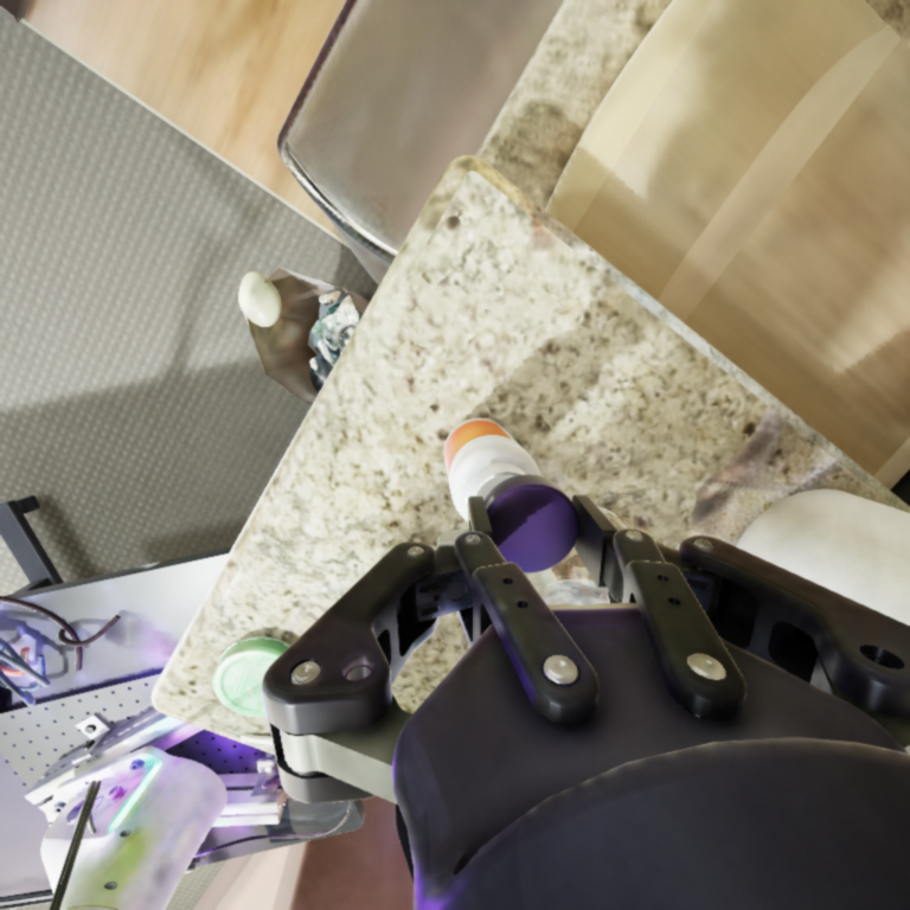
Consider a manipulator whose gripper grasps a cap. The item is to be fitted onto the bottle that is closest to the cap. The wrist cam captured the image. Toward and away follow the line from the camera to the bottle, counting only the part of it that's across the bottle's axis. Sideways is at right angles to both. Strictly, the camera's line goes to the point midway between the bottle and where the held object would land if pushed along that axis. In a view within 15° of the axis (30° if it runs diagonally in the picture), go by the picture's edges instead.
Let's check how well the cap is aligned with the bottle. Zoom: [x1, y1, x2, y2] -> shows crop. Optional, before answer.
[450, 420, 600, 570]
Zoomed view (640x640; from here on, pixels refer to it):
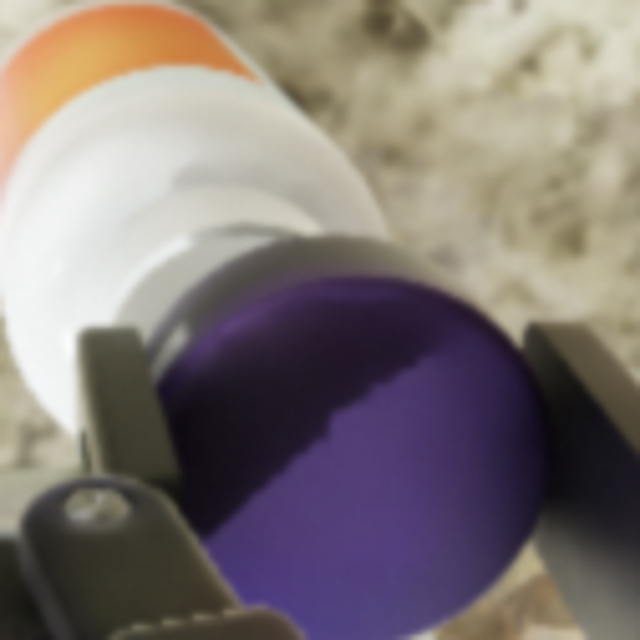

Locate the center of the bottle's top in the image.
(236, 363)

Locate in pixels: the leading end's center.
(316, 412)

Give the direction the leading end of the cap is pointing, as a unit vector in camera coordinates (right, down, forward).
[-0.06, -0.28, 0.96]

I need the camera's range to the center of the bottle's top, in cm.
19.2 cm

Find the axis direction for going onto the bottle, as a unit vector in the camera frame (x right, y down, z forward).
[-0.07, -0.27, 0.96]

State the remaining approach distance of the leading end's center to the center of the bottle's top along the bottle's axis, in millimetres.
19.0 mm

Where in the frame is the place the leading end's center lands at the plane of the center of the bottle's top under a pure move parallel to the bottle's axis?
(275, 343)

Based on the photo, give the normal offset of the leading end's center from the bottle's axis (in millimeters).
5.0
